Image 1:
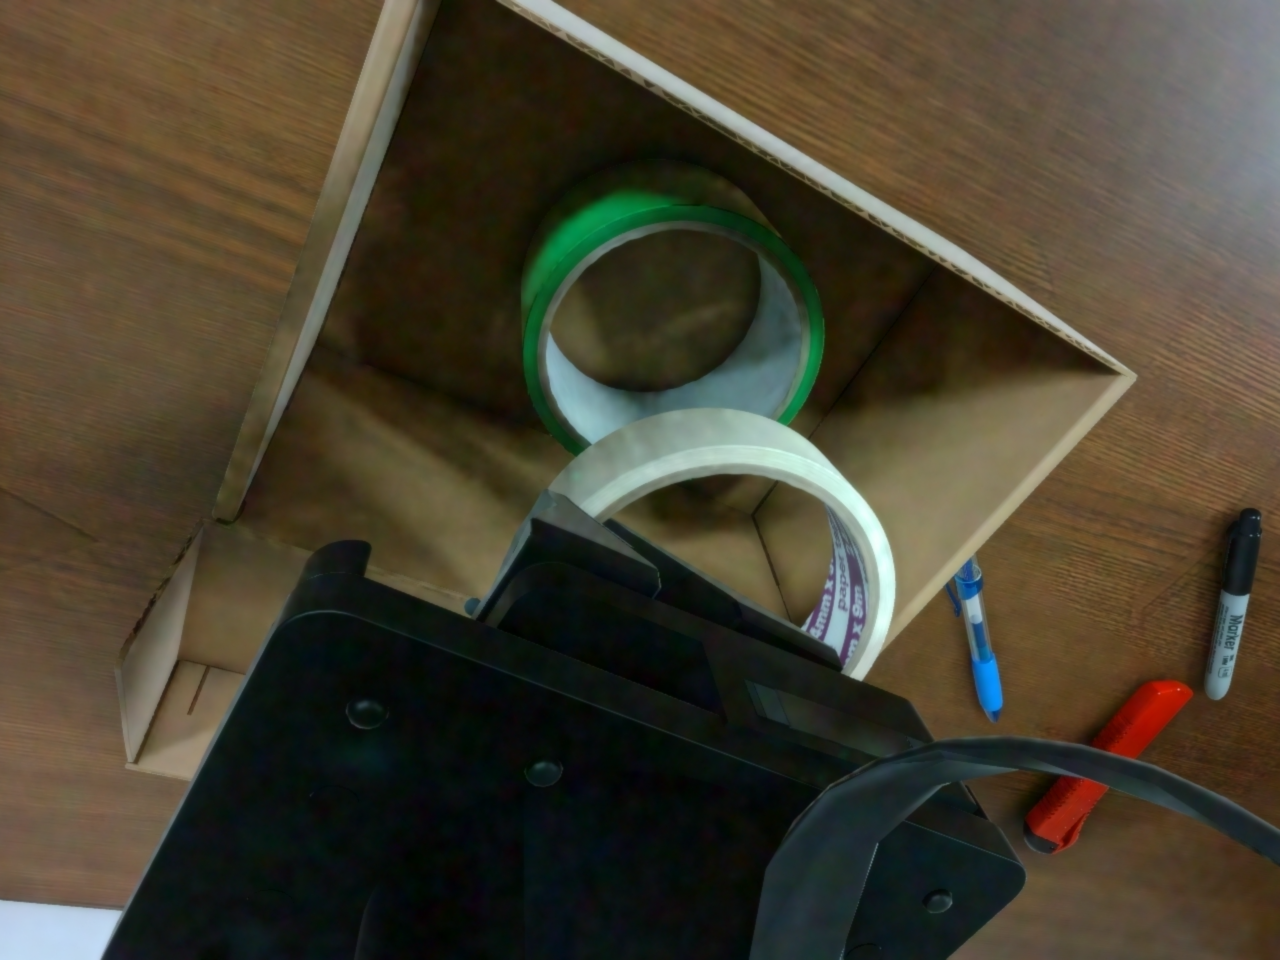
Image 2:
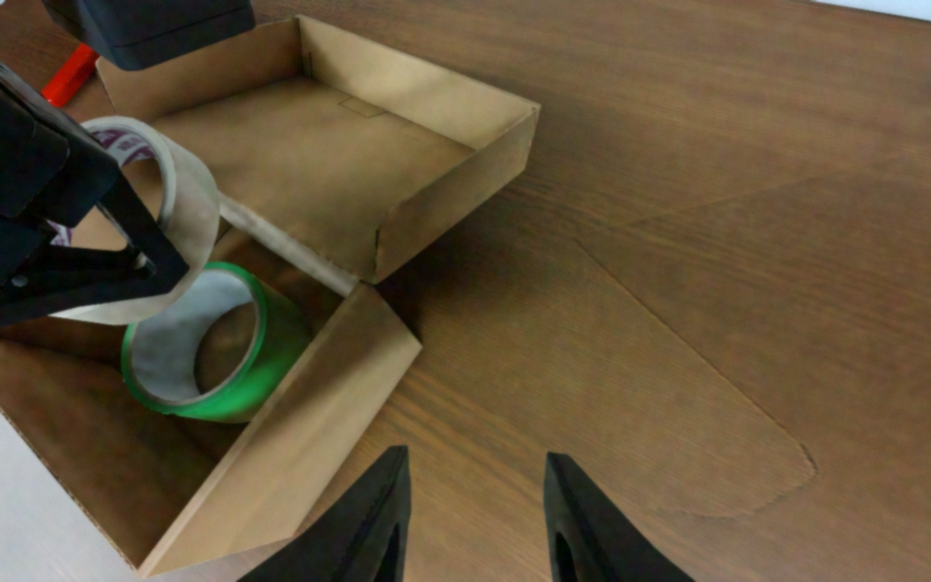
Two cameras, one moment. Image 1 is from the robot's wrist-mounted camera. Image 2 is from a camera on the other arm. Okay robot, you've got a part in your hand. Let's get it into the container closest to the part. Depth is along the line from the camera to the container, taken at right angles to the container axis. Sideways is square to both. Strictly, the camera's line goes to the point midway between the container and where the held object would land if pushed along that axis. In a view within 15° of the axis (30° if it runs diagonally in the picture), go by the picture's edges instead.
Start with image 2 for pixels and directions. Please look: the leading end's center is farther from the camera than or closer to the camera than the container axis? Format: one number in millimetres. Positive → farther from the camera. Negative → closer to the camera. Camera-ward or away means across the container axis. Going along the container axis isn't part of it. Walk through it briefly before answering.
Image 2: leading end at [137, 231], container at [128, 301]
Image 1: leading end at [691, 569], container at [686, 447]
Let g be the gap along the axis, d the offset away from image 2's camera, and s the offset downward in image 2
s ≈ -30.1 mm
In image 2 it looks 12.9 mm out along the axis: 0.77 g + 0.63 d + 0.05 s = 12.9
In image 1 it looks -8.7 mm across the axis (right is positive): 0.79 d + 0.62 s = -8.7
Solving: g = 8.4 mm, d = 12.6 mm
So: 12.6
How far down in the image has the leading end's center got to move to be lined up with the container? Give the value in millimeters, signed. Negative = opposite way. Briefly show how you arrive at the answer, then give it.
Leading end at [137, 231], container at [128, 301]
Gap along the axis ≈ 8.3 mm
Pushed straight in, it lands at [151, 239]
Its miss has a component of 66.6 px up in the image
Scale that way ≈ 2.22 px/mm
Offset = 66.6 / 2.22 = 30.0 mm
So: 30.0
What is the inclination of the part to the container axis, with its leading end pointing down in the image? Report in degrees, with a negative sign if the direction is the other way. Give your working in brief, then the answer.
Leading end at [137, 231]
20 mm back along its center line: [94, 215]
If it were straight, that would be at [98, 208]
The difference has a component of 8.1 px down in the image
At about 2.43 px/mm, that's 8.1 / 2.43 = 3.3 mm
Its back end leans asin(3.3 / 20) = 9° that way, so its leading end points up in the image
So: -9
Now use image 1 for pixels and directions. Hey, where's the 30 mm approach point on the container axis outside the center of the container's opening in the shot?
[710, 521]
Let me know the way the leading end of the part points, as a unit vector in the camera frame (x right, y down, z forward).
[-0.15, -0.42, 0.90]
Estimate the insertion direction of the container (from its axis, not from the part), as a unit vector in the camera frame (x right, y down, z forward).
[-0.13, -0.56, 0.82]
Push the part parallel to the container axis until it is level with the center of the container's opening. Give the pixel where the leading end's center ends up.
[685, 549]
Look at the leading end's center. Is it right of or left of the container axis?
left
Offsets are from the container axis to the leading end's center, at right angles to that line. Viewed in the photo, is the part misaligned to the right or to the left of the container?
Left
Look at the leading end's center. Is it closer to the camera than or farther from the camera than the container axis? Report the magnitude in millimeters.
31.7 mm farther
